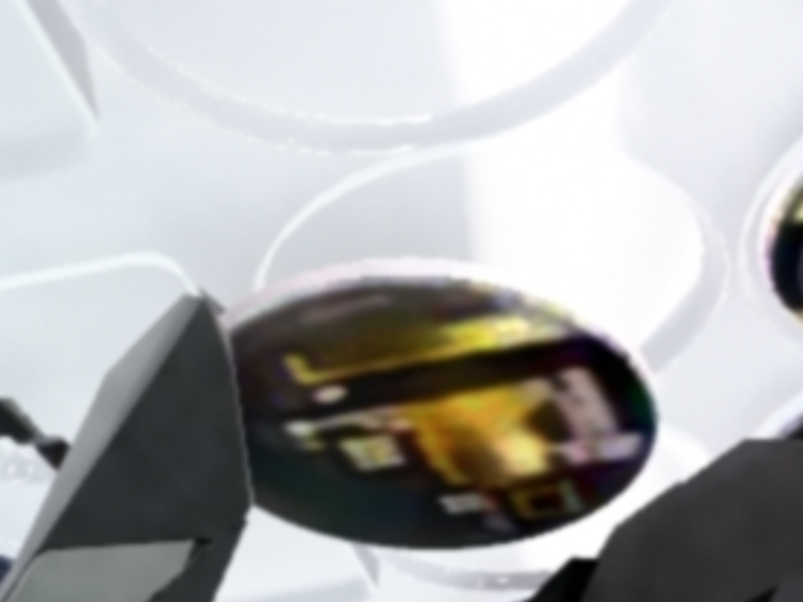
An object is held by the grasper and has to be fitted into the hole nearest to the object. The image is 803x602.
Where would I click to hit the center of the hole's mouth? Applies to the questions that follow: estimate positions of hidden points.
[488, 312]
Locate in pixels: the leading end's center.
[420, 409]
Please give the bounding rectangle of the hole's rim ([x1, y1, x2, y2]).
[256, 156, 721, 430]
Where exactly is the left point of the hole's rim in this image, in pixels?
[256, 338]
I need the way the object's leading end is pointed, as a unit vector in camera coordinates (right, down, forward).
[0.03, -0.69, 0.72]
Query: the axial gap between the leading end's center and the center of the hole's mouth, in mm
11.4
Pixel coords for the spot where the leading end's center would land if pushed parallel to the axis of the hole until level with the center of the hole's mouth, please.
[411, 313]
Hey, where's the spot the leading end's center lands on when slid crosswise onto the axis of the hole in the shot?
[501, 406]
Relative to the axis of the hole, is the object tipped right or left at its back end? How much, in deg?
7° left
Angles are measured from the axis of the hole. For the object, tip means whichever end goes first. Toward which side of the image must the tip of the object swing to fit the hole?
Left
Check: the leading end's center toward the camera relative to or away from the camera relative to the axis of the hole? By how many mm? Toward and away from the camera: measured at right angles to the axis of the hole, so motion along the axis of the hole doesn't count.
1.3 mm toward
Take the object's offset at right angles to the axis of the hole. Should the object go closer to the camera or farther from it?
Farther
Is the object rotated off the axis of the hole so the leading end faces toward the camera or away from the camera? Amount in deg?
4° away
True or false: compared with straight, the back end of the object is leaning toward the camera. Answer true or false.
true
